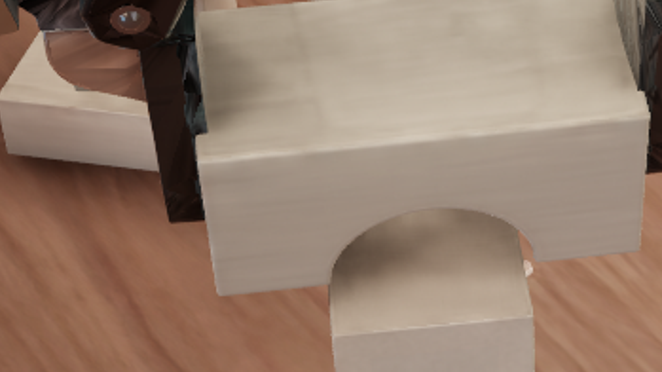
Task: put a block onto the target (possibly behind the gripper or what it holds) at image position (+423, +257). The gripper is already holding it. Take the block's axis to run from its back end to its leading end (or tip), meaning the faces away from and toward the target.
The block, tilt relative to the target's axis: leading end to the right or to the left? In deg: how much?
Left, 1 deg

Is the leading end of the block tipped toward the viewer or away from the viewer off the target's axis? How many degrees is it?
Away, 9 deg

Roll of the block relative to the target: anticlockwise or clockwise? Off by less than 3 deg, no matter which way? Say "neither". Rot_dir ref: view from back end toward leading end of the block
neither

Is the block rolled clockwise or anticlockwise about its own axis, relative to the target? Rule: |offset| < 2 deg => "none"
none

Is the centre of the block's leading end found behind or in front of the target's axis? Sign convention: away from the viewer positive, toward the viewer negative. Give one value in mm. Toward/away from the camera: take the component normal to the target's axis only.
+5

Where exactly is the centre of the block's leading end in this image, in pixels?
(419, 201)

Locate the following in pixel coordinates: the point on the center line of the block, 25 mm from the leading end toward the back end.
(415, 80)

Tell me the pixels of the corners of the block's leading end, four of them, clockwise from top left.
(205, 150), (607, 110), (641, 253), (217, 299)

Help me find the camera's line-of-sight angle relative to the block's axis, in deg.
42 deg

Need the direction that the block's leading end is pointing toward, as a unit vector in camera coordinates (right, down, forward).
[-0.02, 0.65, 0.76]

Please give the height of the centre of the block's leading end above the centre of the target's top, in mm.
7 mm

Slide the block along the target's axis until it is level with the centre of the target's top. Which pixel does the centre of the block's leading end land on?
(421, 236)
